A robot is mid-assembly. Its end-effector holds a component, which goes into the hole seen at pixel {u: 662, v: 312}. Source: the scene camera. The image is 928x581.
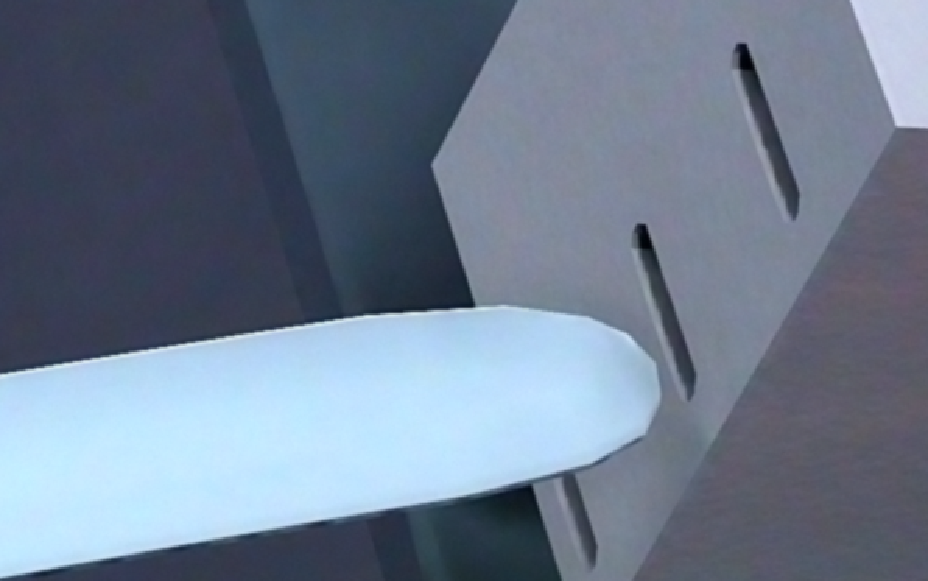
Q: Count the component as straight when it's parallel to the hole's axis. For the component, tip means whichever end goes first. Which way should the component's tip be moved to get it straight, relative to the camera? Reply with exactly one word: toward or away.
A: toward

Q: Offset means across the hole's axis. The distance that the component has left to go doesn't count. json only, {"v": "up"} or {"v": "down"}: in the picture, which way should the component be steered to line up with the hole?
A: {"v": "up"}

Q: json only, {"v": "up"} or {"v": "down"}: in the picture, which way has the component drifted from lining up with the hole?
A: {"v": "down"}

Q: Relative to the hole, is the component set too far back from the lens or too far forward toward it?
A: Too far forward toward the lens, 9.2 mm.

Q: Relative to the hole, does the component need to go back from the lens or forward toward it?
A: Back from the lens, 9.2 mm.

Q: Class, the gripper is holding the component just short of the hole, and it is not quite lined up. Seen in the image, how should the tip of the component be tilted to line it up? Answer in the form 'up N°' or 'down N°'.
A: down 11°

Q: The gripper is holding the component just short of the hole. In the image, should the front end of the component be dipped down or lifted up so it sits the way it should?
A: down
